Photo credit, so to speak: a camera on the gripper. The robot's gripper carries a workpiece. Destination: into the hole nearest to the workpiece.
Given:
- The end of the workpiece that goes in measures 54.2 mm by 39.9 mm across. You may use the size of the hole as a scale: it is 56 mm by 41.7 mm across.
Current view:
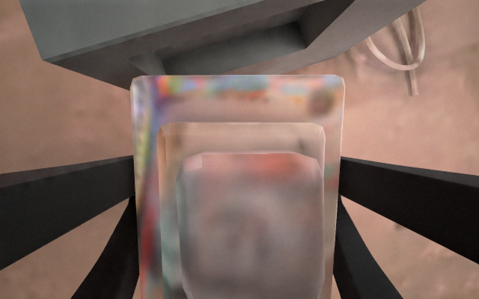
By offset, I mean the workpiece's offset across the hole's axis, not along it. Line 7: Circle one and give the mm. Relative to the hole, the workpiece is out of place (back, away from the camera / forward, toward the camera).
Back, away from the camera, 4 mm
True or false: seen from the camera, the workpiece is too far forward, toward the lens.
False
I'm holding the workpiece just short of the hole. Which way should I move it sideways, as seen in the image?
Right.
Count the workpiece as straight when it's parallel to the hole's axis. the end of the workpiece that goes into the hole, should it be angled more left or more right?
left
